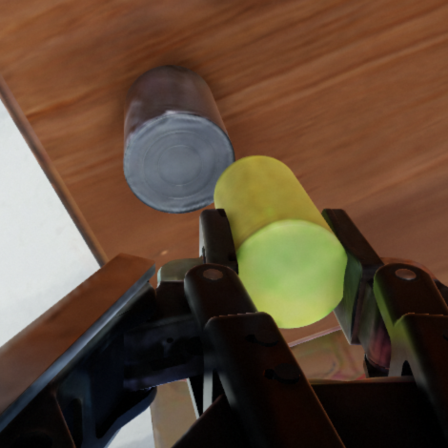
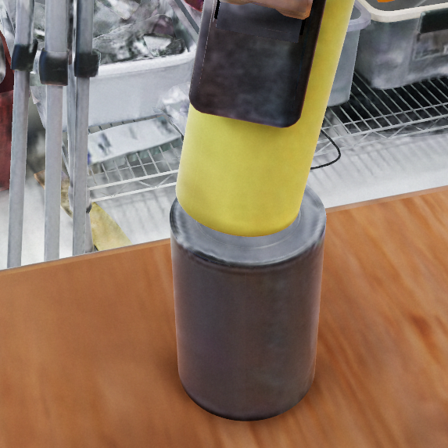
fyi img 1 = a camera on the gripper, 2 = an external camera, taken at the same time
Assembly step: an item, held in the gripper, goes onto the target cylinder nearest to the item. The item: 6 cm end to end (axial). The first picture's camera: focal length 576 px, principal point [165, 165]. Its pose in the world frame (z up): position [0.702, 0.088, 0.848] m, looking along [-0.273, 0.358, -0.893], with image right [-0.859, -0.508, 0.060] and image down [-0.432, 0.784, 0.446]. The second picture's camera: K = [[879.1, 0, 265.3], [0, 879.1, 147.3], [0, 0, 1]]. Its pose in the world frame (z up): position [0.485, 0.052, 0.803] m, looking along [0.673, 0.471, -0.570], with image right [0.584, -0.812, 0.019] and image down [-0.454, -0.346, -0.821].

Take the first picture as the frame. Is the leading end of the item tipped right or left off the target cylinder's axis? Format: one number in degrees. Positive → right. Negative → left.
1

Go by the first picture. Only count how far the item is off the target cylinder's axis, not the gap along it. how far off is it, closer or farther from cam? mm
farther, 7 mm

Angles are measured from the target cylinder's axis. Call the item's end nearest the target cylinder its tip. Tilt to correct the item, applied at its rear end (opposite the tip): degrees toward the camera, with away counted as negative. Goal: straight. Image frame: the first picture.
-10°

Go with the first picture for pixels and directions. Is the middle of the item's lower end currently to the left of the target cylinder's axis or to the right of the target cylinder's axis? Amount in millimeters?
Right, 24 mm
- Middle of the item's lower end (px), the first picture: [256, 195]
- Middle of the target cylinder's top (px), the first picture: [179, 166]
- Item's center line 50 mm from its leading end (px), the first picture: [283, 259]
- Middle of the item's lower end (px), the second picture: [237, 198]
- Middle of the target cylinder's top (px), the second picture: [248, 212]
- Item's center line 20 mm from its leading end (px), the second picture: [252, 127]
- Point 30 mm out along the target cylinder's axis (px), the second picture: [248, 121]
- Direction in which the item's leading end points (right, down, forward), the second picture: [-0.19, 0.83, 0.52]
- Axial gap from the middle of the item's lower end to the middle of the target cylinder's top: 24 mm
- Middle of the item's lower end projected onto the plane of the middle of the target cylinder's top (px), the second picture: [237, 274]
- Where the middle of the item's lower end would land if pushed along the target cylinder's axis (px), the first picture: [243, 164]

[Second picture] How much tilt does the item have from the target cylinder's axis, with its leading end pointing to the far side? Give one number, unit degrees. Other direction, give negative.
-3

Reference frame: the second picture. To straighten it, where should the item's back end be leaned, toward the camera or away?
It should be leaned toward the camera.
